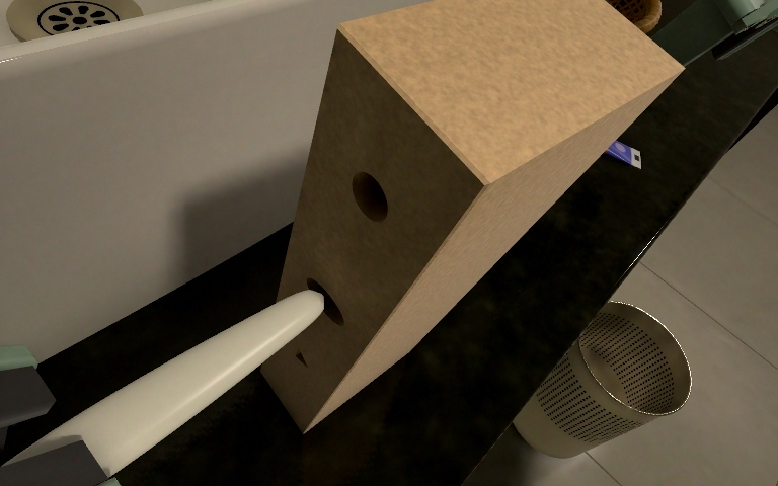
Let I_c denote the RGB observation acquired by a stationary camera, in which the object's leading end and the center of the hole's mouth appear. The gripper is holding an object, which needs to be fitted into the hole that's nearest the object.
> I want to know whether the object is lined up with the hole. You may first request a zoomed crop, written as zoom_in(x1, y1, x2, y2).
zoom_in(90, 190, 380, 480)
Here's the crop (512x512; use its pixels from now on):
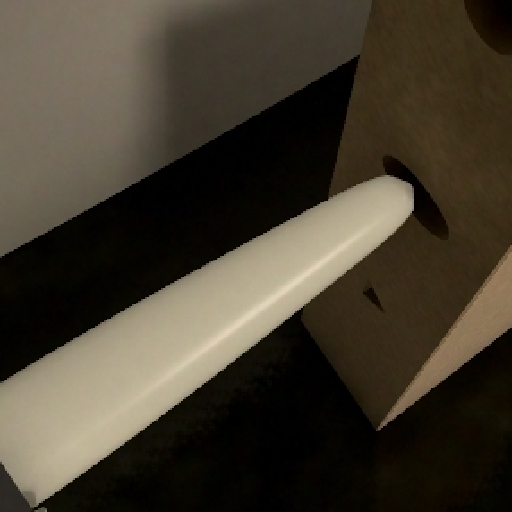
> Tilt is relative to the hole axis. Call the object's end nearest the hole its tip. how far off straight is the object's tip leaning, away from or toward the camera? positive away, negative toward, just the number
-5°
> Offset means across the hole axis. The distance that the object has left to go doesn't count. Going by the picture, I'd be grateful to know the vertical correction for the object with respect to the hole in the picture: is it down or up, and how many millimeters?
Down, 1.5 mm
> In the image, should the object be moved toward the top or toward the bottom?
Bottom
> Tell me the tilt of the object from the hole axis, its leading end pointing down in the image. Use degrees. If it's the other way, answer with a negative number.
-2
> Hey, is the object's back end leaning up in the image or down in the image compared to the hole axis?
Down
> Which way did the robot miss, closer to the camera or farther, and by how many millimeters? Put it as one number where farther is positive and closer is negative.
-5.5 mm
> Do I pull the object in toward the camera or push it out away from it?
Push it out away from the camera, 5.5 mm.
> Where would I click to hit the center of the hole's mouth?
x=414, y=196
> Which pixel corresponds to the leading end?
x=410, y=186
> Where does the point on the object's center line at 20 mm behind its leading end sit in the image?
x=264, y=281
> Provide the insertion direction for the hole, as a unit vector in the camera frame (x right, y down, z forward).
[0.73, -0.43, 0.53]
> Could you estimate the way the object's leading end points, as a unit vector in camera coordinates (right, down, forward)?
[0.75, -0.48, 0.45]
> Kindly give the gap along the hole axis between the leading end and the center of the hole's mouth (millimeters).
2.0
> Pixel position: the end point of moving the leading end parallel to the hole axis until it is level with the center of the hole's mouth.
x=423, y=178
